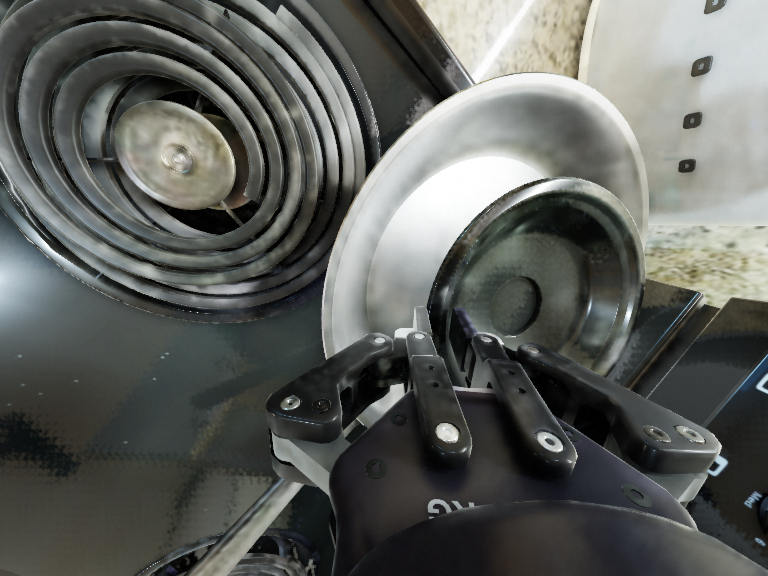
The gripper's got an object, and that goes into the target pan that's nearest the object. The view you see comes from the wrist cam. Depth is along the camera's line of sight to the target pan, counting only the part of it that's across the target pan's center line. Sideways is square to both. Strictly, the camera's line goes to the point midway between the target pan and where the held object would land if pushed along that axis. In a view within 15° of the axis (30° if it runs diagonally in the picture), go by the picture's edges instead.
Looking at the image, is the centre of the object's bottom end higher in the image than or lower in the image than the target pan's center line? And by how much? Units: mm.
2.2 mm lower
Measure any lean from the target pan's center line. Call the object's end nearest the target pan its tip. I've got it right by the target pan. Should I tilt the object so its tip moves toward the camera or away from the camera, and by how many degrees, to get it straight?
Tip toward the camera, 7°
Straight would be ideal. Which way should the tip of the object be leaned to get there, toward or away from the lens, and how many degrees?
Toward the lens, 7°
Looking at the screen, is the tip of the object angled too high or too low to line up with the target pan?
Too low
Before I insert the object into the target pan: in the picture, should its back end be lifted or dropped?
Dropped
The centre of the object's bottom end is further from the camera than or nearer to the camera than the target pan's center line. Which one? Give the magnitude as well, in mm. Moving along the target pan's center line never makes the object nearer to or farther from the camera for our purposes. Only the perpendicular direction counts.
1.8 mm nearer
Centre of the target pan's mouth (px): (511, 301)
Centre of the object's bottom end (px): (512, 305)
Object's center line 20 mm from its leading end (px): (530, 313)
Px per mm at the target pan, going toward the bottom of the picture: 1.2
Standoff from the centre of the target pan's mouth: 4.0 mm
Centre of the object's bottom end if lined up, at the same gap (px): (514, 303)
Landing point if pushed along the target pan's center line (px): (508, 303)
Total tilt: 8°
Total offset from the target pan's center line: 2.9 mm
